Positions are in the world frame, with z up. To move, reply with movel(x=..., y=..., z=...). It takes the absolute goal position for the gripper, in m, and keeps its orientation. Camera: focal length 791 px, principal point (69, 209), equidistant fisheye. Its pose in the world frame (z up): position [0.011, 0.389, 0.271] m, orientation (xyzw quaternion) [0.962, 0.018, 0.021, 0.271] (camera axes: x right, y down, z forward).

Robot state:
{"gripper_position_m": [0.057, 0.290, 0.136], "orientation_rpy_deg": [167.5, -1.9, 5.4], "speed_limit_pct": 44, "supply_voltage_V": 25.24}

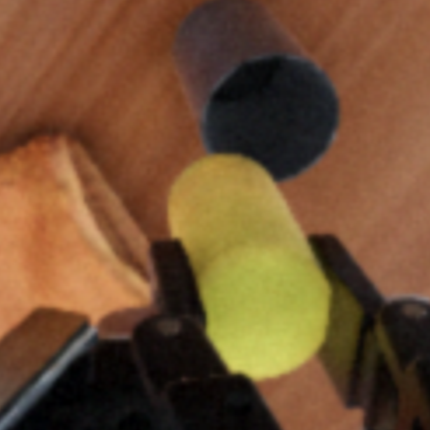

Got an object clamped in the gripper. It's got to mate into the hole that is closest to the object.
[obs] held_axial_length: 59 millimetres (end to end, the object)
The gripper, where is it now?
[0.057, 0.290, 0.136]
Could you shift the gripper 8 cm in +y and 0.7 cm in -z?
movel(x=0.057, y=0.370, z=0.129)
